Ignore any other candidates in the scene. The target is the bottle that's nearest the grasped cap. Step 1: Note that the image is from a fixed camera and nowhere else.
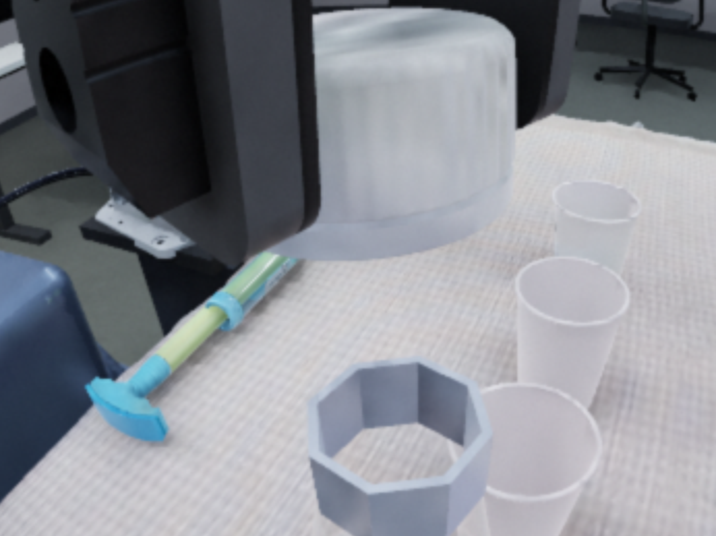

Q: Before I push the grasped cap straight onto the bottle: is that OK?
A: No. Move the grasped cap 1.9 mm right and 2.0 mm toward the camera. Then push it straight on.

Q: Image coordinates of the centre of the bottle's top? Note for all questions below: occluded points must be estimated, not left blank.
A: (396, 417)

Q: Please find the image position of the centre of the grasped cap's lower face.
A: (363, 186)

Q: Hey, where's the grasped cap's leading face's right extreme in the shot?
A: (509, 177)

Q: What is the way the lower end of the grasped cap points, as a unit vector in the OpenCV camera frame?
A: [0.12, 0.81, 0.58]

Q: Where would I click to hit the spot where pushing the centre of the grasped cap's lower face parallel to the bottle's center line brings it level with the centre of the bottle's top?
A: (381, 408)
